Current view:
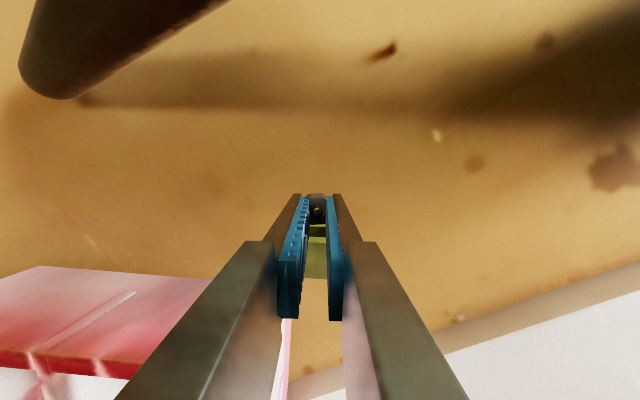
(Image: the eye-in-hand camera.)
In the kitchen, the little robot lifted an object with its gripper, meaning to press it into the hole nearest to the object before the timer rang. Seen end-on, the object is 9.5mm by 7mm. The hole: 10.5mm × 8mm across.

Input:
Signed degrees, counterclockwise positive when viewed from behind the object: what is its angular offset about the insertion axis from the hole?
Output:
+10

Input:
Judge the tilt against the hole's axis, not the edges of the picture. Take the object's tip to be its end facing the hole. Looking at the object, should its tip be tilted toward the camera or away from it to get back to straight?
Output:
away

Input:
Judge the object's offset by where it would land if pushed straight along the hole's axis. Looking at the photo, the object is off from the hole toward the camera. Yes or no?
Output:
Yes

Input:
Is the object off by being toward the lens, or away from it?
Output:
Toward the lens, 6.6 mm.

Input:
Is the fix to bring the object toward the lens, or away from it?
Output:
Away from the lens, 6.6 mm.

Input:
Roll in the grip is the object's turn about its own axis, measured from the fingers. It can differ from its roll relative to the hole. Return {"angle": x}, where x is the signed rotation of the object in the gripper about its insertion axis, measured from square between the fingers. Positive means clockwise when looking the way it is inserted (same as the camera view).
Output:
{"angle": -8}
